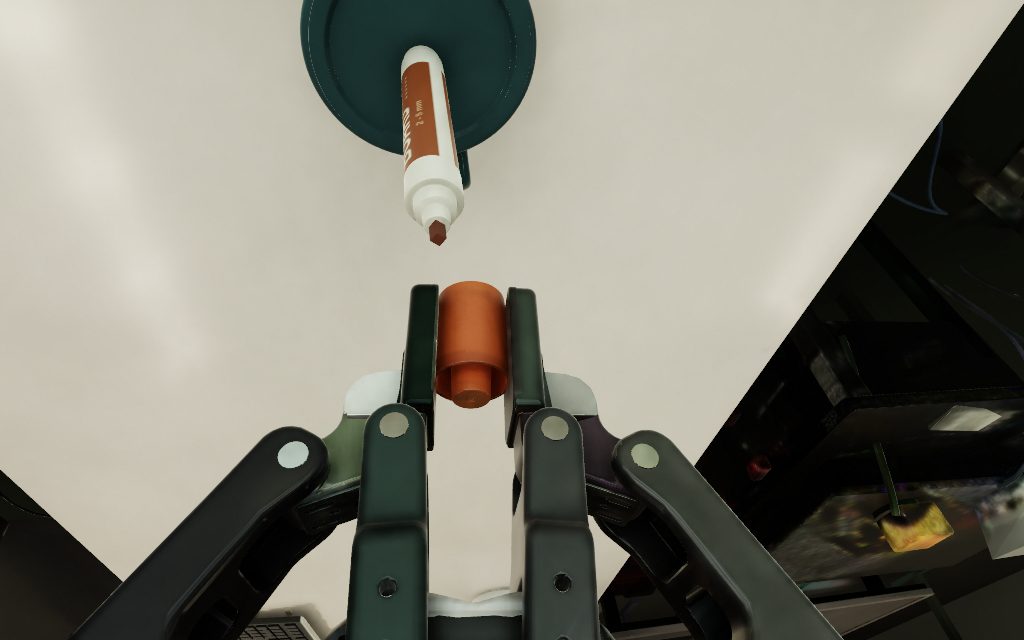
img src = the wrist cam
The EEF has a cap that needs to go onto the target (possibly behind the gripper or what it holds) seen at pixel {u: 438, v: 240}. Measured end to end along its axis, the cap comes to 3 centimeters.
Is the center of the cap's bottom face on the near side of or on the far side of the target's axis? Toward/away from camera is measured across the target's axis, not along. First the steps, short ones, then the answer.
Leading end at (471, 302), target at (438, 240)
Gap along the axis ≈ 16.5 mm
Pushed straight on, it lands at (465, 262)
Its miss has a component of 24.7 px to the far side
Scale that way ≈ 2.69 px/mm
Offset = 24.7 / 2.69 = 9.2 mm
=> Far side
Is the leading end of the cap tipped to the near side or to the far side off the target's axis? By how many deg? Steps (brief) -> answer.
If it were straight, the cap would be seen about 46° from end-on
It's seen about 50° from end-on
Its rear end leans 50 - 46 = 4° to the far side, so its leading end points to the near side
=> 4° to the near side
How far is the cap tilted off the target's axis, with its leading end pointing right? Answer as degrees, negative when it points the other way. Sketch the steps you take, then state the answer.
Leading end at (471, 302)
30 mm back along its center line: (471, 399)
If it were straight, that would be at (483, 393)
The difference has a component of 12.9 px left
At about 4.23 px/mm, that's 12.9 / 4.23 = 3.0 mm
Its rear end leans asin(3.0 / 30) = 6° that way, so its leading end points right
=> +6
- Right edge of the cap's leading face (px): (504, 301)
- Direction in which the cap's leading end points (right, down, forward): [-0.05, -0.79, 0.61]
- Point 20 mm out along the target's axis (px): (443, 290)
